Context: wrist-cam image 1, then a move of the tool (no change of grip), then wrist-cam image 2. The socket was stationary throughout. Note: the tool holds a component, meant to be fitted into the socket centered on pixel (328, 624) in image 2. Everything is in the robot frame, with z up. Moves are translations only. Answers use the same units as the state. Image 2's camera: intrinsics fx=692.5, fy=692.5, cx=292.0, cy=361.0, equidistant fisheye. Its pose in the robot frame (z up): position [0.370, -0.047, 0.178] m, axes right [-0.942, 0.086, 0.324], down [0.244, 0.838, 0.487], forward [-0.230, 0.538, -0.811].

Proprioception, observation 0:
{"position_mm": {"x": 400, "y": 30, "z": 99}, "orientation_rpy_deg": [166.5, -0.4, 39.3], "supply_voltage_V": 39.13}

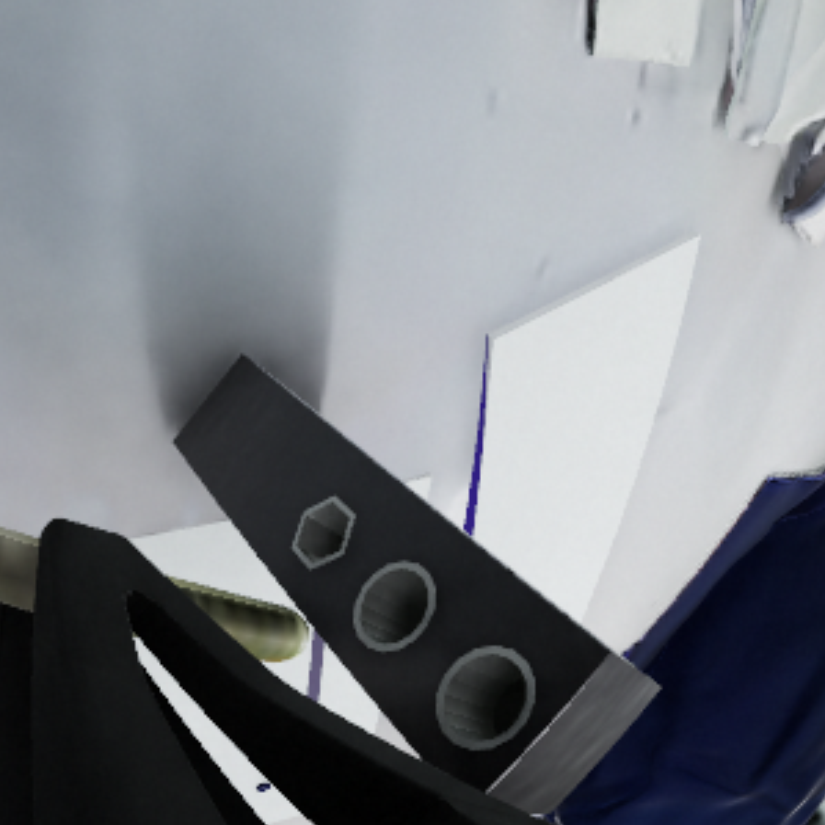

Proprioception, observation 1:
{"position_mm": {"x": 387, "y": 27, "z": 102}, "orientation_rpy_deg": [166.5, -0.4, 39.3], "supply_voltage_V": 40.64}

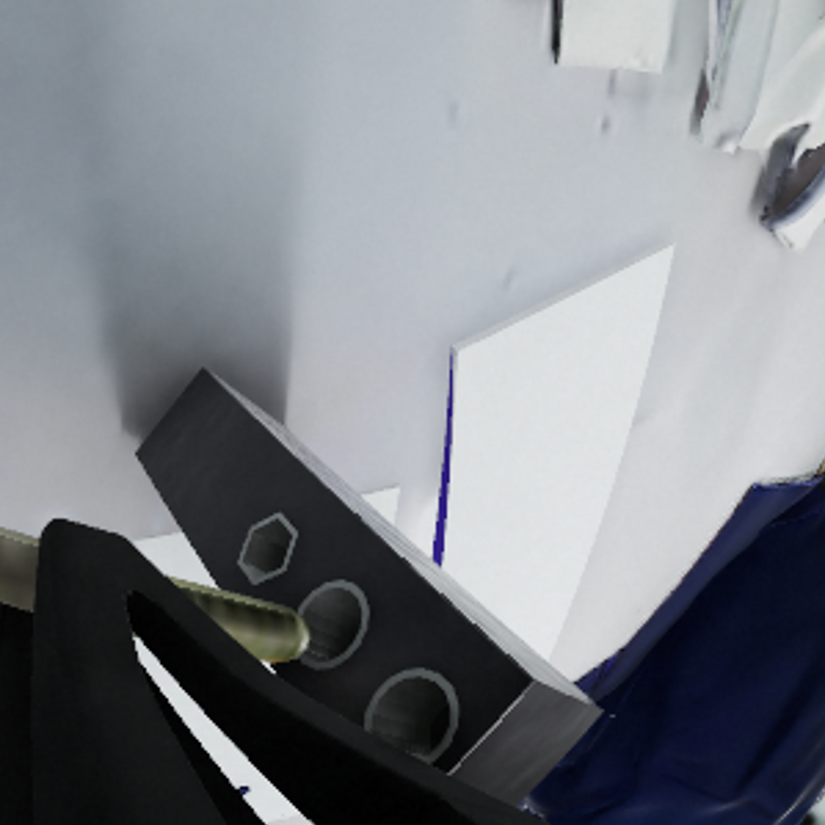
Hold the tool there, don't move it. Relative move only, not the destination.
{"x": 0, "y": 0, "z": 0}
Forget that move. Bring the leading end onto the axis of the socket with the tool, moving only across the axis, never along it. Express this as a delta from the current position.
{"x": -6, "y": -4, "z": 2}
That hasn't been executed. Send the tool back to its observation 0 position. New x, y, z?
{"x": 400, "y": 30, "z": 99}
